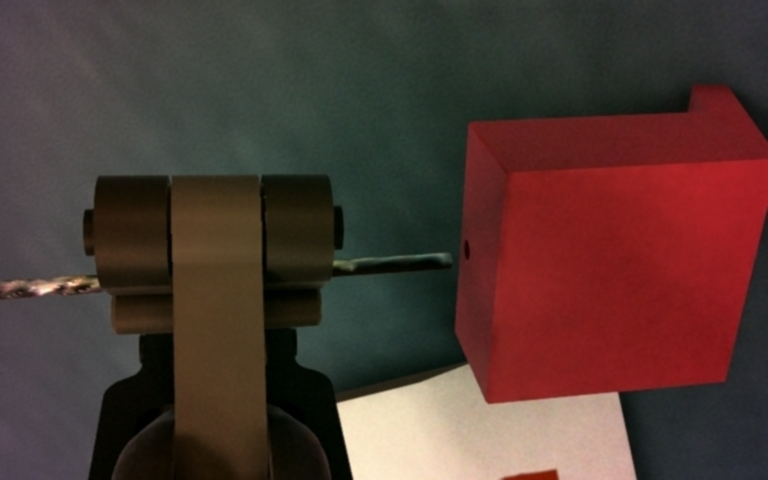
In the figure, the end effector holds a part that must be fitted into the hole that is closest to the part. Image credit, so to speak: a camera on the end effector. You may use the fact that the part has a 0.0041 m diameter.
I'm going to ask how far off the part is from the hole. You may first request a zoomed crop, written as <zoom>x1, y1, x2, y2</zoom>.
<zoom>320, 150, 500, 330</zoom>
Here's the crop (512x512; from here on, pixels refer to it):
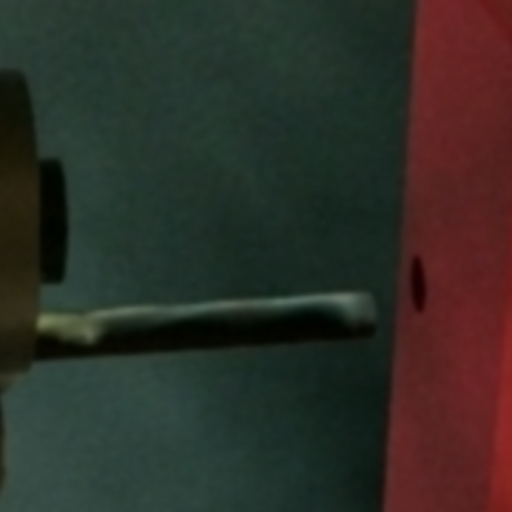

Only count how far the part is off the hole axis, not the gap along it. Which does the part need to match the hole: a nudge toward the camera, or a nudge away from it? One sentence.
It needs a nudge toward the camera.

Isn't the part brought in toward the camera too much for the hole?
No

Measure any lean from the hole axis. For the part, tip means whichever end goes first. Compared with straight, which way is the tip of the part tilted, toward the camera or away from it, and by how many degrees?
Away from the camera, 5°

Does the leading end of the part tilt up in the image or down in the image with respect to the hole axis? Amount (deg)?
0 degrees
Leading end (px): (368, 315)
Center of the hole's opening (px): (418, 284)
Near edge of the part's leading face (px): (376, 315)
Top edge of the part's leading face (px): (367, 291)
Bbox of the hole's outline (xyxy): [410, 255, 425, 313]
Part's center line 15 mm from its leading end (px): (196, 326)
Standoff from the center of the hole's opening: 3.8 mm
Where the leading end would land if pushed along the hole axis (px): (412, 312)
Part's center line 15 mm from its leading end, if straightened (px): (193, 327)
